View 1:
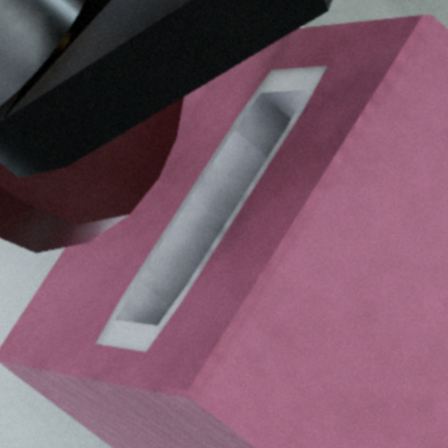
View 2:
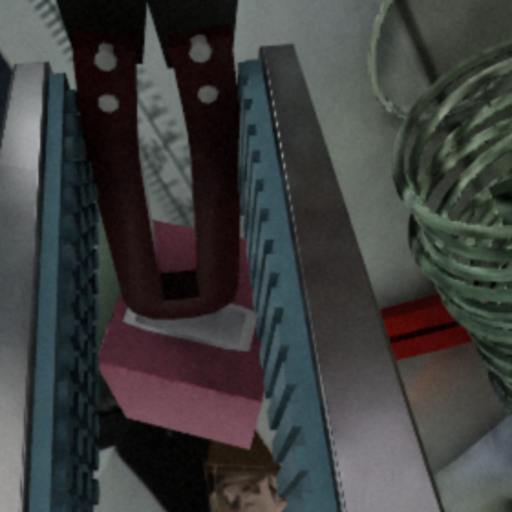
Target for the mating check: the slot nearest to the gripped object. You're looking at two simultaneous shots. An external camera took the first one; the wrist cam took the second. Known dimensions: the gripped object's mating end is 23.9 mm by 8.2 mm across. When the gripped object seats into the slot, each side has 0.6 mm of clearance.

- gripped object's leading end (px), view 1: (146, 172)
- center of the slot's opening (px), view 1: (211, 205)
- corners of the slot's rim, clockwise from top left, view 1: (258, 92), (310, 89), (160, 326), (112, 319)
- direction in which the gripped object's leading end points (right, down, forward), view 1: [0.79, 0.54, 0.28]
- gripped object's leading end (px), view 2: (182, 304)
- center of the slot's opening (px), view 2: (190, 317)
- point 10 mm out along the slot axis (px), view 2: (188, 299)
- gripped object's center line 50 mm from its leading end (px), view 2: (163, 135)
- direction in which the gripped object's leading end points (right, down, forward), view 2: [0.03, 0.57, 0.82]
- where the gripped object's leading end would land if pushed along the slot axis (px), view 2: (184, 316)
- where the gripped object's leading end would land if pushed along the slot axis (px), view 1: (203, 219)
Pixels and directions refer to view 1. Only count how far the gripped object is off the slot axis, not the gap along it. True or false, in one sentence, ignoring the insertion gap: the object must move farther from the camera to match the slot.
True, it must move farther from the camera.
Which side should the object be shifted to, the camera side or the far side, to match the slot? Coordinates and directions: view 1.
The far side, 1 mm.
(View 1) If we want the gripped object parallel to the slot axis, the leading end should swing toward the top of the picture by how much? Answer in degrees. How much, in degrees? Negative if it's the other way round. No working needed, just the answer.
-4
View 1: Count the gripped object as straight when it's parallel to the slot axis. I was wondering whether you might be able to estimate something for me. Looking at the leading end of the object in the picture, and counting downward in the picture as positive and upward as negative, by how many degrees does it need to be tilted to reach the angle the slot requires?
+4°
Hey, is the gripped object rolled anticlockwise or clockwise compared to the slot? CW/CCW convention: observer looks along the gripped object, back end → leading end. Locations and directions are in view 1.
anticlockwise
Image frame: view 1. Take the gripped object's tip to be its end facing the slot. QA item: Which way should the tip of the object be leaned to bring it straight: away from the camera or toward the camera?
The tip should be leaned 6° away from the camera.
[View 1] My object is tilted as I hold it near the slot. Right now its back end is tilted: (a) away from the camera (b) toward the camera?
a
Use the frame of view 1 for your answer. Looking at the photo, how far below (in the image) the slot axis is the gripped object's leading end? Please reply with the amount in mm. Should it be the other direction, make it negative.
1
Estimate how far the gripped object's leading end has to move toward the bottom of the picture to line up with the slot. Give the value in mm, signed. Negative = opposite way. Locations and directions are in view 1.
-1
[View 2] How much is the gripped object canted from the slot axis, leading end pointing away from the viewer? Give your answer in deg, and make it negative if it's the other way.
-8
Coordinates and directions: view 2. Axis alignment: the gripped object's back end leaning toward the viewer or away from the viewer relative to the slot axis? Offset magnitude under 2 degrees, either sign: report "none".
away
